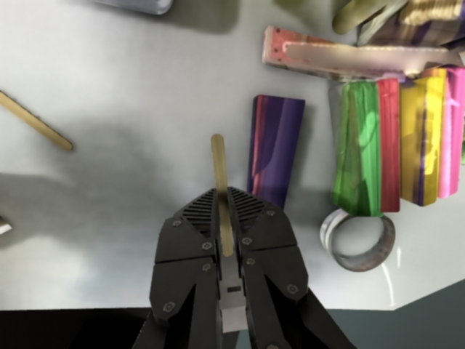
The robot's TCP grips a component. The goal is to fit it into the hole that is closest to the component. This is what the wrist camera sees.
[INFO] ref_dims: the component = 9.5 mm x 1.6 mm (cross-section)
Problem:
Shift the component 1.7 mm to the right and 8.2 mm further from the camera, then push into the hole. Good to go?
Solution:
Not yet. That move goes the wrong way. Twist the component 14° clockwise, as seen from its back end. Shift the component 1.7 mm to the right and 8.2 mm nearer to the camera. Then push it straight in.
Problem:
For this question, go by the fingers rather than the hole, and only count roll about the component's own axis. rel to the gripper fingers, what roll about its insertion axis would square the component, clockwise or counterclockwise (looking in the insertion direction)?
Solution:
clockwise
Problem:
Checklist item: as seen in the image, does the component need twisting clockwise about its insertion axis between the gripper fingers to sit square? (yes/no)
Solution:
Yes
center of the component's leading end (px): x=228, y=255
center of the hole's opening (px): x=234, y=289
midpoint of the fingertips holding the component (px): x=223, y=203
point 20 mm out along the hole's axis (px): x=232, y=272
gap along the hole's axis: 31.4 mm
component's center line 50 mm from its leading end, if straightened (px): x=222, y=207
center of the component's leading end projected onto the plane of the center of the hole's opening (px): x=231, y=281
